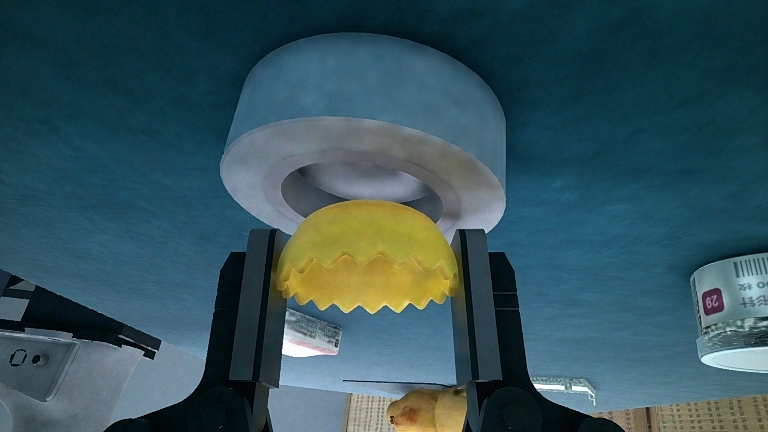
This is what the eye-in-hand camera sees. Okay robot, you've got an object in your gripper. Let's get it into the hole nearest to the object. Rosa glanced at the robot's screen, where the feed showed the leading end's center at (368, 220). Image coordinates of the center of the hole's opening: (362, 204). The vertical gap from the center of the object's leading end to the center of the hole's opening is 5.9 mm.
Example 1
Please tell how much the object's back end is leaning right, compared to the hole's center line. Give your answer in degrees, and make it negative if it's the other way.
+7
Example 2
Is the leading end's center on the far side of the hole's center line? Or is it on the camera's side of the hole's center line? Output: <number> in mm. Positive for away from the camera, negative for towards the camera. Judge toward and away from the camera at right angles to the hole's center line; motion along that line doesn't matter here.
-2.8
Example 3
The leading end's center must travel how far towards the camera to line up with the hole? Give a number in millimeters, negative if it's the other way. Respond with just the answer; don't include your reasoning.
-2.8
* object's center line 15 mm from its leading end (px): (368, 272)
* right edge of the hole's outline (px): (442, 216)
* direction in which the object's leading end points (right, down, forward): [0.00, -0.91, 0.42]
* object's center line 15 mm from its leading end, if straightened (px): (361, 272)
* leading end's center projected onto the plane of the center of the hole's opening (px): (371, 201)
